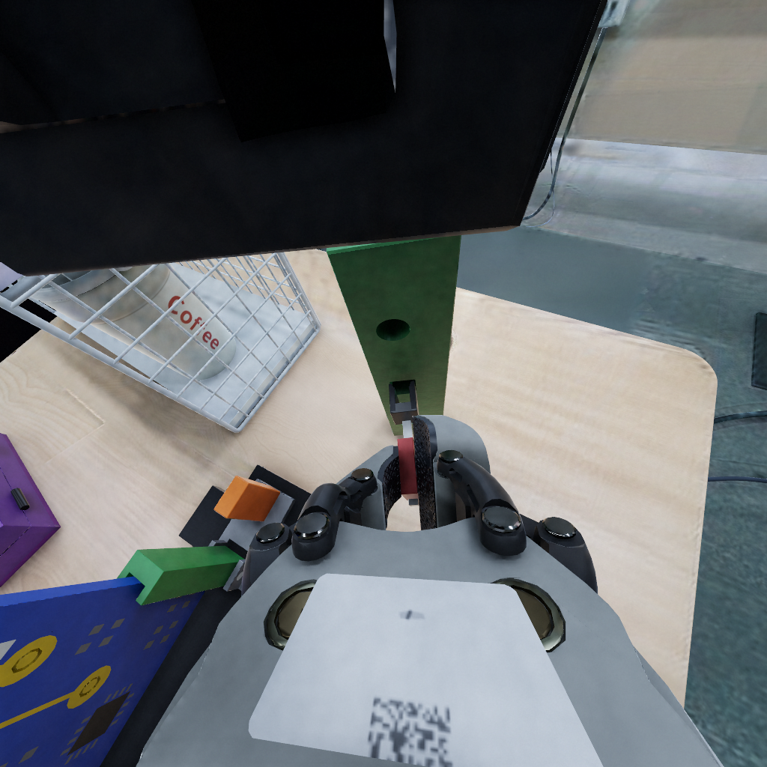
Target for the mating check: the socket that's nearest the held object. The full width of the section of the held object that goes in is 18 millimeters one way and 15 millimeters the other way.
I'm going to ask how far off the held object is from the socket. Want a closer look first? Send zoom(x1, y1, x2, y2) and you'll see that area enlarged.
zoom(270, 330, 470, 530)
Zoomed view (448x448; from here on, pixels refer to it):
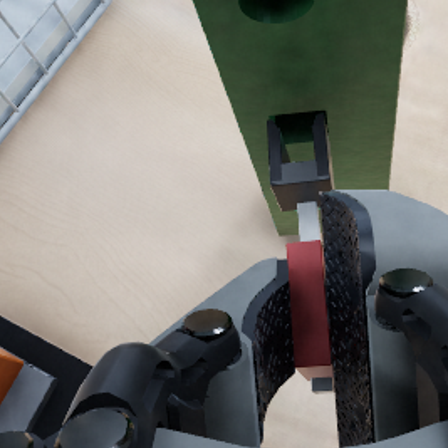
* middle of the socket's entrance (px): (300, 128)
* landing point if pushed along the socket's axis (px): (297, 110)
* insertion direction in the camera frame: [-0.03, -0.88, 0.48]
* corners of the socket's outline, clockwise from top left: (268, 115), (326, 109), (329, 140), (276, 145)

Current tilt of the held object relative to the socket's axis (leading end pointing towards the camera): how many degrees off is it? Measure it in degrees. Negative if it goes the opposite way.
-1

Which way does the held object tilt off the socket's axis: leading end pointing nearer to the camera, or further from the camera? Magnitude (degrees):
1° further
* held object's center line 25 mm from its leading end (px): (306, 218)
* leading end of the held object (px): (299, 131)
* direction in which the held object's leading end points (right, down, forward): [-0.04, -0.87, 0.49]

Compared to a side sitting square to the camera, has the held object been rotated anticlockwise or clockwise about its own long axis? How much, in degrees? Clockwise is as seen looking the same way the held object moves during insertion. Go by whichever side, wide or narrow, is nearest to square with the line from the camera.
5° anticlockwise

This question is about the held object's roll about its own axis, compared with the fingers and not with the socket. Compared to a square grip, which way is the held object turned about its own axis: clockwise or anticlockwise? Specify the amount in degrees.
5° anticlockwise

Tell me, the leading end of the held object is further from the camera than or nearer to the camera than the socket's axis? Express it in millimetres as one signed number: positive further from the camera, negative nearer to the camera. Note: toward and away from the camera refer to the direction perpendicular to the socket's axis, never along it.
-11

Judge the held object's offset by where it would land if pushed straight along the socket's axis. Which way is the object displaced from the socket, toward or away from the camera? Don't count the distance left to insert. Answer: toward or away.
toward
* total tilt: 1°
